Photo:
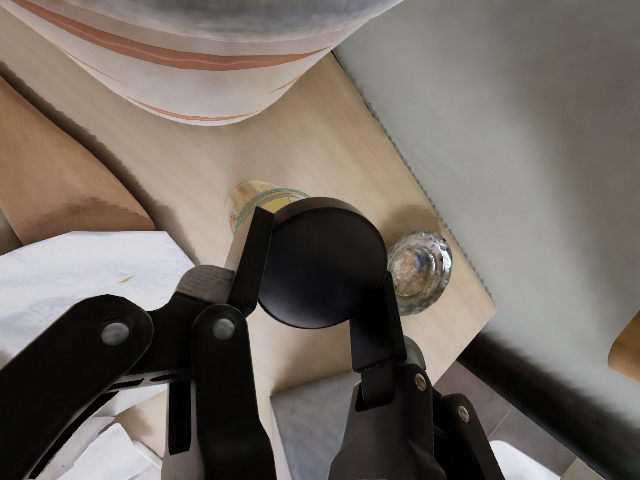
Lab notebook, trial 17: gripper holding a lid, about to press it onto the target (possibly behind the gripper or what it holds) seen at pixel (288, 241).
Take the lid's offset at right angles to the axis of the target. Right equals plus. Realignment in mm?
-4.1 mm
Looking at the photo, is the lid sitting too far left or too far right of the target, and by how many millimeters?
Too far right, 4.1 mm
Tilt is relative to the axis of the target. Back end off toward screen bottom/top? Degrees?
Toward screen bottom, 9°
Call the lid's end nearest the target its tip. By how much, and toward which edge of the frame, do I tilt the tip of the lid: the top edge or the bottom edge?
9° toward the bottom edge
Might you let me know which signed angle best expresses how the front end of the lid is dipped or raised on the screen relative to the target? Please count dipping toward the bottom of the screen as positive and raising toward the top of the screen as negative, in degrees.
-9°
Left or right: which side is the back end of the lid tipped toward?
Left
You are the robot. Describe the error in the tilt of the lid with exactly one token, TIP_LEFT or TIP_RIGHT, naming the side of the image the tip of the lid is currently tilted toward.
TIP_RIGHT
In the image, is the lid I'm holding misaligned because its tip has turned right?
Yes
